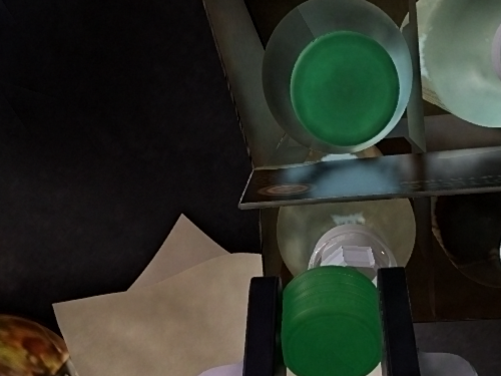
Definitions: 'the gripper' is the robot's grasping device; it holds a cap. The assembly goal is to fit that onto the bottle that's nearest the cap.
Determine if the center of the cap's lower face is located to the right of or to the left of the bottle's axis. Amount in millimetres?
Left, 6.7 mm
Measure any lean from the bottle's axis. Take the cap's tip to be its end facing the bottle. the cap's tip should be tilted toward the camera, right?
no
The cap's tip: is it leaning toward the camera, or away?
toward
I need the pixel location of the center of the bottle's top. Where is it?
[356, 296]
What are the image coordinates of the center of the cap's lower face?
[330, 303]
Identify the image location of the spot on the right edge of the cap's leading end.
[380, 298]
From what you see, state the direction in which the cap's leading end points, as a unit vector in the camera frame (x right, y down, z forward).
[-0.04, -0.63, 0.78]
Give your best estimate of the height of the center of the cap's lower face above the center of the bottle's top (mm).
3.6 mm
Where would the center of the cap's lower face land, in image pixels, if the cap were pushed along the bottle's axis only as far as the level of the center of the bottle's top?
[330, 298]
